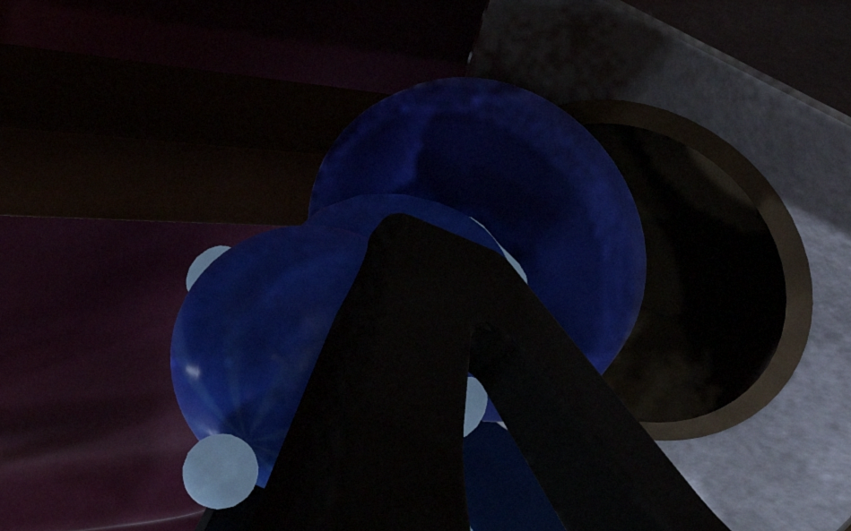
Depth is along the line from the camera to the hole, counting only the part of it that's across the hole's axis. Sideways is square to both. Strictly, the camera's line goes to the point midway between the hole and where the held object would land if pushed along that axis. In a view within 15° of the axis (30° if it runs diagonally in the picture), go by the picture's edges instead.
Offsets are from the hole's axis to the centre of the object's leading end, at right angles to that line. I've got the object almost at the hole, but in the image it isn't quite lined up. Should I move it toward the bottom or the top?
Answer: bottom
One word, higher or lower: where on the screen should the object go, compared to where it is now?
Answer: lower
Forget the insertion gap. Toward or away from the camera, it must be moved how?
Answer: Toward the camera
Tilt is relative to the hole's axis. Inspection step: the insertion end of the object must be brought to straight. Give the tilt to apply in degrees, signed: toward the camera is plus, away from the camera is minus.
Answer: 8°
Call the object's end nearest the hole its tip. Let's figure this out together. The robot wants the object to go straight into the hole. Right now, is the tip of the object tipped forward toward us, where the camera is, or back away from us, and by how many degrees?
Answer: Back away from us, 8 degrees.
